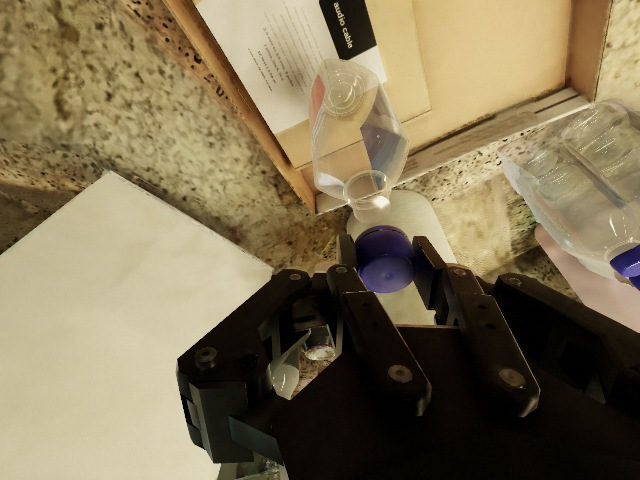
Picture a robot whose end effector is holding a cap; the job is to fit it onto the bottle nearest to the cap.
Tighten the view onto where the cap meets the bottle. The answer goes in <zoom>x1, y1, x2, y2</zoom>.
<zoom>290, 140, 440, 290</zoom>
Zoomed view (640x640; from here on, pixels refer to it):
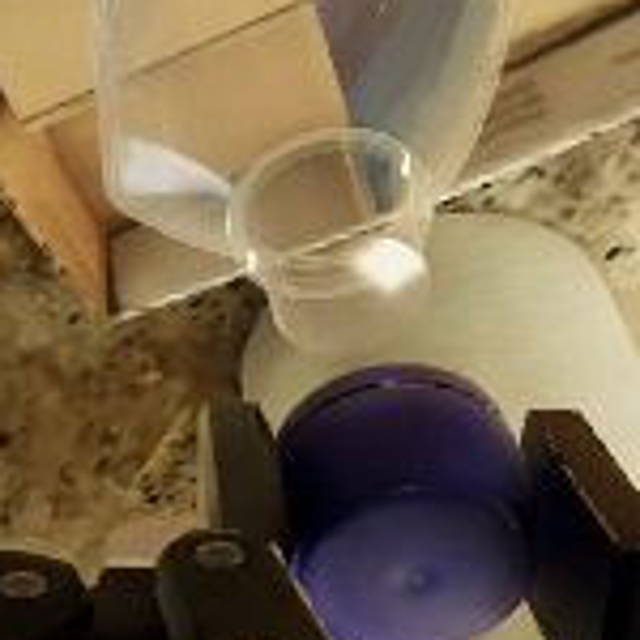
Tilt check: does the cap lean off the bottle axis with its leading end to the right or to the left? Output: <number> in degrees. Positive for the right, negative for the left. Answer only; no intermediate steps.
2
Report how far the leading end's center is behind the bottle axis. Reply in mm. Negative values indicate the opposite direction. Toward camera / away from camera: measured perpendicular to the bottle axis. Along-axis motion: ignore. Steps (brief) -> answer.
Leading end at (388, 453), bottle at (350, 298)
Gap along the axis ≈ 32.8 mm
Pushed straight on, it lands at (343, 282)
Its miss has a component of 17.9 px toward the viewer
Scale that way ≈ 5.14 px/mm
Offset = 17.9 / 5.14 = 3.5 mm
So: -3.5
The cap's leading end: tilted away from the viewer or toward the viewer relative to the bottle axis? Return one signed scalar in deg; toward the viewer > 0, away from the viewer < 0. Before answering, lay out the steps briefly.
If it were straight, the cap would be seen about 50° from end-on
It's seen about 42° from end-on
Its back end leans 50 - 42 = 8° toward the viewer, so its leading end points away from the viewer
So: -8
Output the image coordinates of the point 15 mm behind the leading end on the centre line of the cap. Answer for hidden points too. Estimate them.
(405, 537)
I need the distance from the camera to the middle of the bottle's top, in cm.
19.9 cm
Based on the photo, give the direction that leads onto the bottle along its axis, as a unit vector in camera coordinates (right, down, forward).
[-0.06, -0.73, 0.68]
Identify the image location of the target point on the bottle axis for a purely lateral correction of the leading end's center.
(395, 469)
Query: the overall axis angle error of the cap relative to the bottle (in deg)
8
